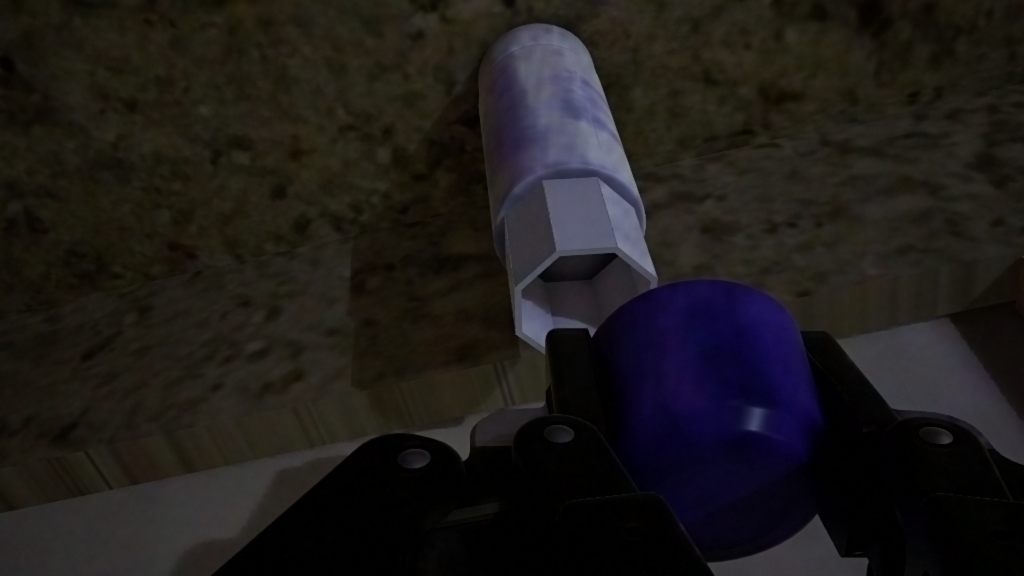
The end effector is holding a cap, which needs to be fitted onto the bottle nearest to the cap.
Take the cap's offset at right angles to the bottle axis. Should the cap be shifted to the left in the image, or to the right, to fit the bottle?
It should be shifted to the left.
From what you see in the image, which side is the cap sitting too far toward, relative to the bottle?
The right
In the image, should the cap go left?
Yes
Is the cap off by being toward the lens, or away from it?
Toward the lens, 11 mm.
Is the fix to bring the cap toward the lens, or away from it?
Away from the lens, 11 mm.
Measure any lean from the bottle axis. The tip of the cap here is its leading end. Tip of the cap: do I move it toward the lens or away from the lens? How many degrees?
Away from the lens, 4°
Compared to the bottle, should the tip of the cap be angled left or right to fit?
Left.
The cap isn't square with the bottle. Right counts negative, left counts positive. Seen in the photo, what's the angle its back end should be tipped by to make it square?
-5°
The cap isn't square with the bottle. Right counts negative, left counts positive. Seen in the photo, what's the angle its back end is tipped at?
5°
